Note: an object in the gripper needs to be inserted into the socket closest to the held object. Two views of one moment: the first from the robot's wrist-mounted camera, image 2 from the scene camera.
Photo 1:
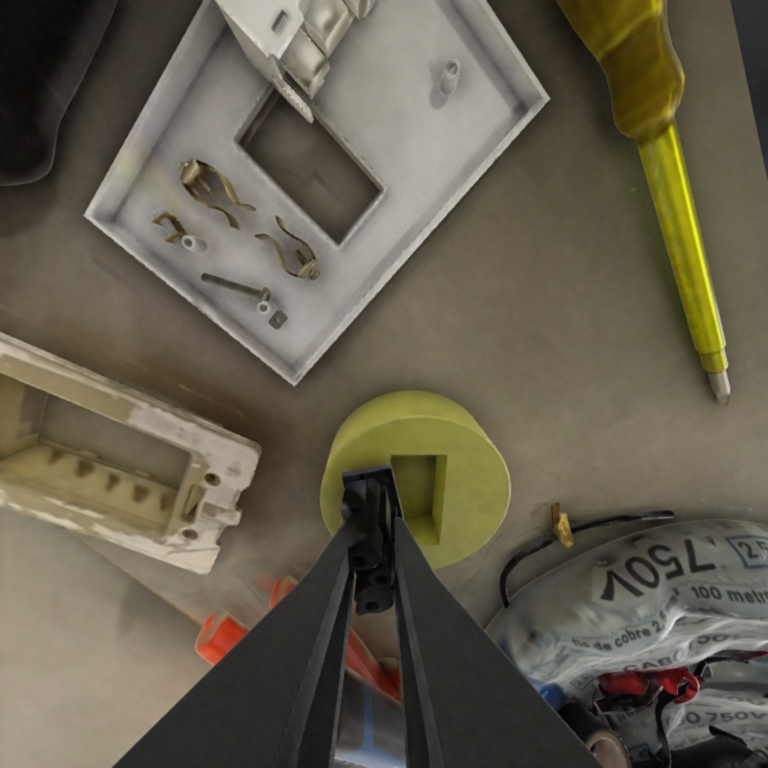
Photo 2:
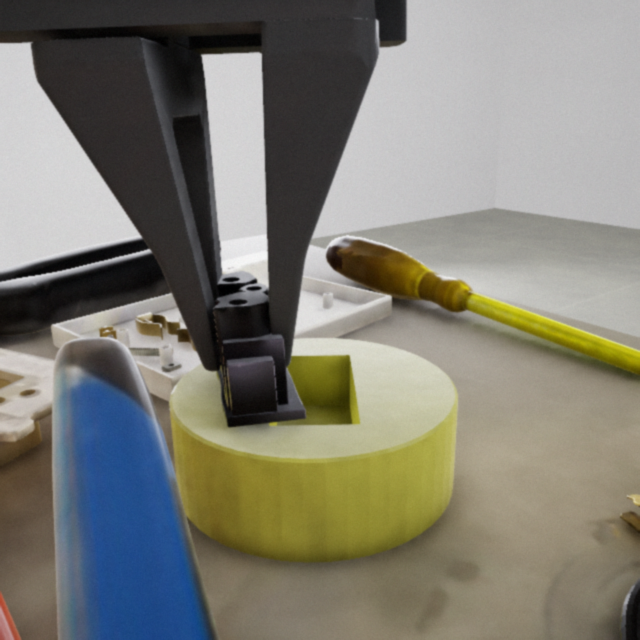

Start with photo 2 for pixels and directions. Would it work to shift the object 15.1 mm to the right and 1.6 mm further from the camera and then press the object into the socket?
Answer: No. Turn the object 11.9° clockwise, as seen from its back end. Then make that move, and guide it straight in.
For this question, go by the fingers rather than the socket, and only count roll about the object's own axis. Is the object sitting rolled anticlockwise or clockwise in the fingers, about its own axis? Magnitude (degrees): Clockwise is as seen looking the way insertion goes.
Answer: 11.6° anticlockwise
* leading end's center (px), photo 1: (377, 510)
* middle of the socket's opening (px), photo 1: (415, 502)
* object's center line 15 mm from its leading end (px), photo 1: (377, 544)
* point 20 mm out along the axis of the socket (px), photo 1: (424, 547)
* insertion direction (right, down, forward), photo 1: [-0.03, -0.32, 0.95]
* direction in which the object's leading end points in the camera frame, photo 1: [-0.03, -0.33, 0.94]
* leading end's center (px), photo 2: (255, 387)
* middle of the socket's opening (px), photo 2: (313, 386)
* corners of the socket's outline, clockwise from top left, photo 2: (276, 356), (350, 355), (360, 424), (266, 425)
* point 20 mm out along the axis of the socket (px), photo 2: (312, 313)
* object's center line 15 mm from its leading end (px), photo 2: (252, 333)
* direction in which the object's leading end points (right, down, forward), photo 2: [0.01, 0.94, 0.33]
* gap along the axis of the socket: 1.1 mm
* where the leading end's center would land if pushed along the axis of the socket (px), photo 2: (255, 391)
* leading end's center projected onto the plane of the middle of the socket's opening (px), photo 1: (377, 508)
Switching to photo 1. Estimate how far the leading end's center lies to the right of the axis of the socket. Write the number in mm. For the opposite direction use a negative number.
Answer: -15.1
